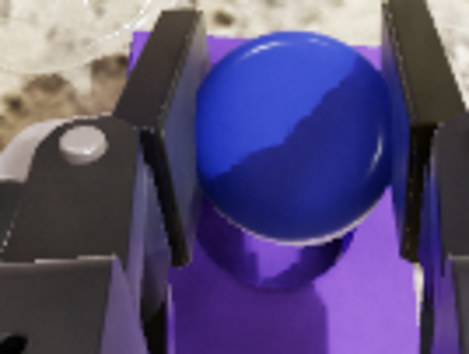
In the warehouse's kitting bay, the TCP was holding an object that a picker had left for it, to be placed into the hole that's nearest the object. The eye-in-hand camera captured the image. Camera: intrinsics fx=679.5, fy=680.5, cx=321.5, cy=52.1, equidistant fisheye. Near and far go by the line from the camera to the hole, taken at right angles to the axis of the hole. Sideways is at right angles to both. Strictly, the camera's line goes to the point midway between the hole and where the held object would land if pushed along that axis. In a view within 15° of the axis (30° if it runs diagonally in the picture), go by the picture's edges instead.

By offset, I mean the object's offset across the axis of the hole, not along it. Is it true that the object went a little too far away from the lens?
Yes

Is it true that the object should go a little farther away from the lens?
No

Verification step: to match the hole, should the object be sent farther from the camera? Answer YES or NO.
NO

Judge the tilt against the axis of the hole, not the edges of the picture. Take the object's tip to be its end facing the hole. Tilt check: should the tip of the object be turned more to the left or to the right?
left

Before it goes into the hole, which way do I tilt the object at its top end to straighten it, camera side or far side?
Far side
